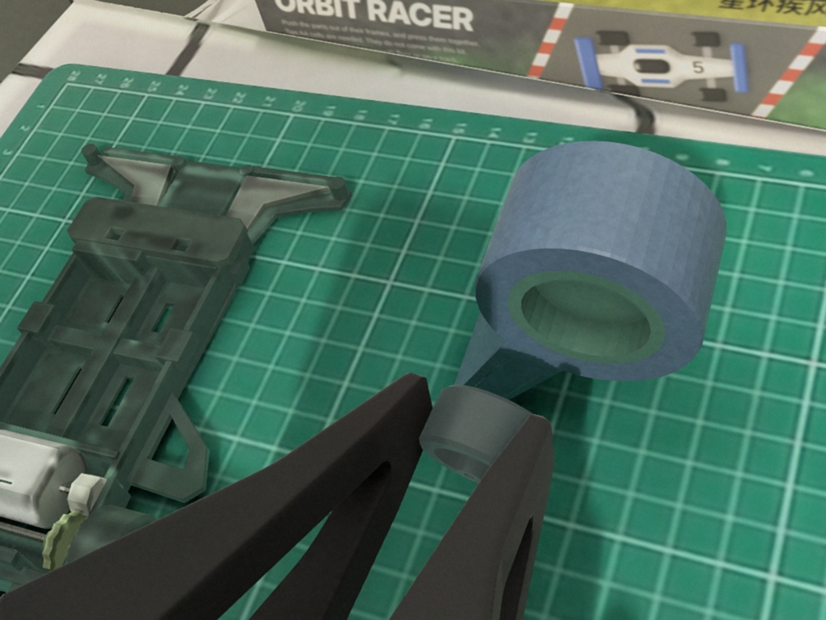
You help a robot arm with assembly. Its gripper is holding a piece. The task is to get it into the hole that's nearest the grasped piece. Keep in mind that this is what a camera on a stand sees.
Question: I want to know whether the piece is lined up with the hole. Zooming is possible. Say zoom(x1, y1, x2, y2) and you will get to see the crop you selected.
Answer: zoom(380, 130, 740, 490)
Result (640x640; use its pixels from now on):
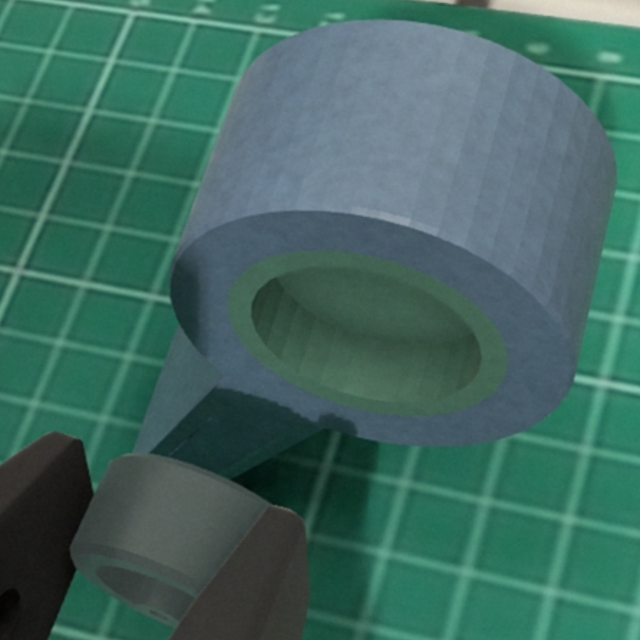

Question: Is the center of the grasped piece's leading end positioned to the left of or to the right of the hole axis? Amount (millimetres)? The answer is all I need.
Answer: left, 10.0 mm

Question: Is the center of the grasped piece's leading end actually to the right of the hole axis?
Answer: no

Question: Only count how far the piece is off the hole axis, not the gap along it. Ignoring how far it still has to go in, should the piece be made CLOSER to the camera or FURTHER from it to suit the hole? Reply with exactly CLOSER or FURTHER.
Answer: CLOSER

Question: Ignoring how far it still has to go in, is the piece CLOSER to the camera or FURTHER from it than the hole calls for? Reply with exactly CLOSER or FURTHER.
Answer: FURTHER

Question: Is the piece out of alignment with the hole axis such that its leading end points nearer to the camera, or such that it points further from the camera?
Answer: nearer
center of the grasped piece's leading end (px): [208, 501]
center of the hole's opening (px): [364, 337]
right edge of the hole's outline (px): [478, 372]
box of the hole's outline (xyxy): [251, 267, 480, 402]
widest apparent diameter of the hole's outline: 236 px
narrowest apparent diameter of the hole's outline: 124 px
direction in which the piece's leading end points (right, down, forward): [0.41, -0.85, 0.32]
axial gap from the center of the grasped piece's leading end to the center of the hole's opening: 21.1 mm
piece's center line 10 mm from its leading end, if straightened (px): [179, 590]
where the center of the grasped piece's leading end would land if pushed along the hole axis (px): [264, 328]
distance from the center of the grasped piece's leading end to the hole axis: 10.8 mm
